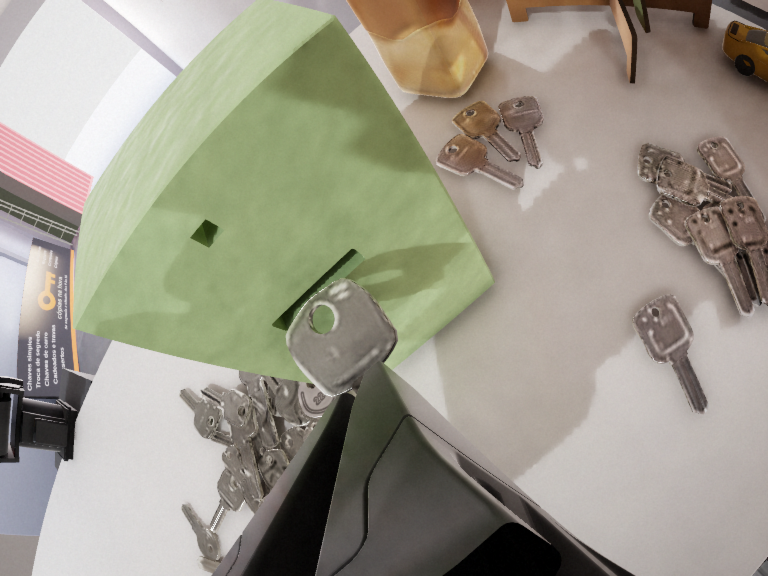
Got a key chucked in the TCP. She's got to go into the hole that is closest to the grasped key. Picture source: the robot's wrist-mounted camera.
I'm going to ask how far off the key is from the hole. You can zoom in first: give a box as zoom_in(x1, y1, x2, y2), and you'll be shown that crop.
zoom_in(180, 180, 370, 370)
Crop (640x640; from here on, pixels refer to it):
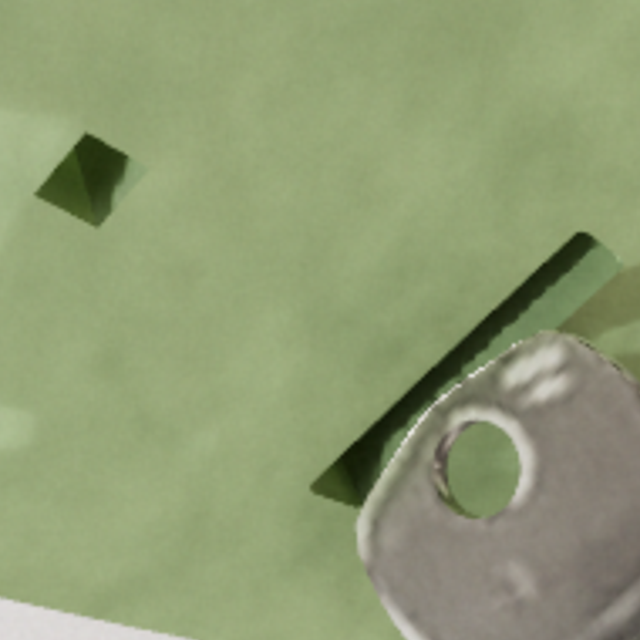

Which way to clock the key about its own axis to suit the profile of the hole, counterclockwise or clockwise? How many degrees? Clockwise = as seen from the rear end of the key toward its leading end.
1 degree clockwise

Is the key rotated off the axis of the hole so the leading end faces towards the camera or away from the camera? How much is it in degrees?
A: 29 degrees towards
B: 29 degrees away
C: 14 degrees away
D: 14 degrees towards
D

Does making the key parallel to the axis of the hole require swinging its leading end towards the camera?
no

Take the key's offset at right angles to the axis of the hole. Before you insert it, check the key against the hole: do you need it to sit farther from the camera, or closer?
Farther

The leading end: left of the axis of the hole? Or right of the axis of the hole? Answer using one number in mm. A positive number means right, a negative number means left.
-2.6

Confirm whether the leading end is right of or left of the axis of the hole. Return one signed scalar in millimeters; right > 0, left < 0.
-2.6

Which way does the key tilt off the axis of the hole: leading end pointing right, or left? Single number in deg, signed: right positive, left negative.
-8

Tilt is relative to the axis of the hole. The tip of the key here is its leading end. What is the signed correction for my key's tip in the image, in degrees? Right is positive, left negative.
8°

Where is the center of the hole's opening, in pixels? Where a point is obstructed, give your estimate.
x=462, y=378

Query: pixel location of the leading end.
x=435, y=407

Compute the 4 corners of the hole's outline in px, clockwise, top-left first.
x=304, y=490, x=581, y=227, x=627, y=263, x=361, y=509

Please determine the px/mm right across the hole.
14.1

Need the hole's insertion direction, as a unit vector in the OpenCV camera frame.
[-0.51, -0.69, 0.51]

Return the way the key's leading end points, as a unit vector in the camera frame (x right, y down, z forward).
[-0.64, -0.72, 0.27]

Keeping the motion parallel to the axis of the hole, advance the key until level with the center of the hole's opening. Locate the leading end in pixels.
x=414, y=370

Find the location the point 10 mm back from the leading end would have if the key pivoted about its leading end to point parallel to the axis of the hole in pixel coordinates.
x=500, y=520
